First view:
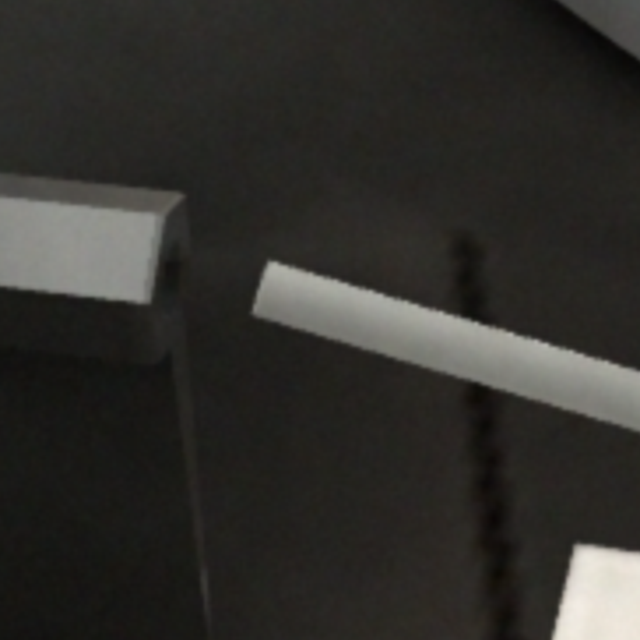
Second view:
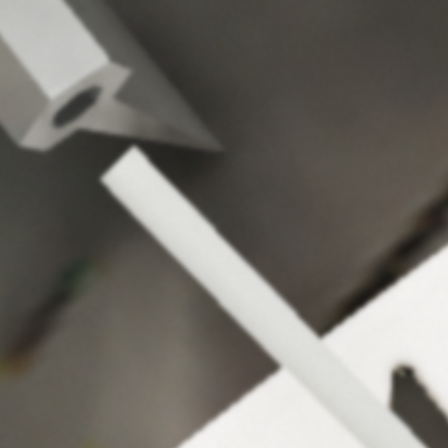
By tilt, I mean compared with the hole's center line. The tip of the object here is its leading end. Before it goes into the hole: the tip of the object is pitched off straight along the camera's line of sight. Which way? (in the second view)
Toward the lens
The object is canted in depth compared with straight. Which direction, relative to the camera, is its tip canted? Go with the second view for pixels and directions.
Toward the camera
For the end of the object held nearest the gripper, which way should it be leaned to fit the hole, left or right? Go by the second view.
left
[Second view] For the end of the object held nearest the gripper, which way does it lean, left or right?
right
